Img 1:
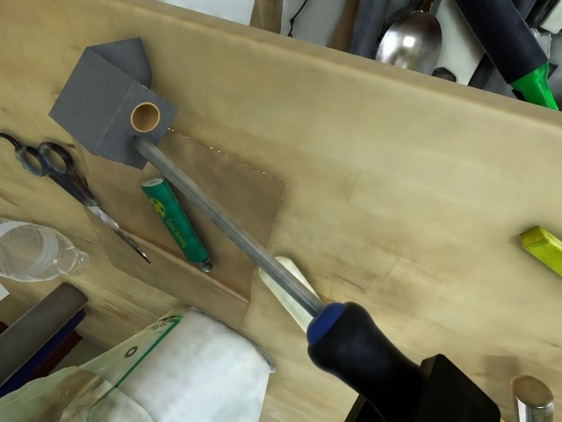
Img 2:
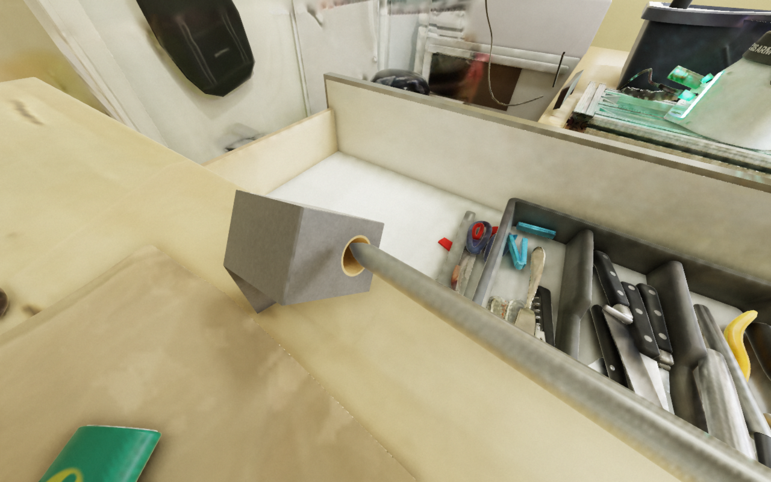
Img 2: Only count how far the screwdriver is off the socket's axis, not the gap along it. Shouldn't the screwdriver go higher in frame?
No
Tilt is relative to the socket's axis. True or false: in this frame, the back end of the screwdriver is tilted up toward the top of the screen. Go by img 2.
False
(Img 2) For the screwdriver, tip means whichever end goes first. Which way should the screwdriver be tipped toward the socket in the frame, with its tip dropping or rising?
dropping
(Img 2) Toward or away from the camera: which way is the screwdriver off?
Toward the camera
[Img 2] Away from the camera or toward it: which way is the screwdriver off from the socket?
toward
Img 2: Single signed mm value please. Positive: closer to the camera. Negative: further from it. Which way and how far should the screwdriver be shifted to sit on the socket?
-9.5
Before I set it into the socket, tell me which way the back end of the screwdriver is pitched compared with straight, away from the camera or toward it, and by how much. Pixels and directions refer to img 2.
Toward the camera by 5°
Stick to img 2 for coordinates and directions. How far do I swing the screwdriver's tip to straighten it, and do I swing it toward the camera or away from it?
5°, toward the camera
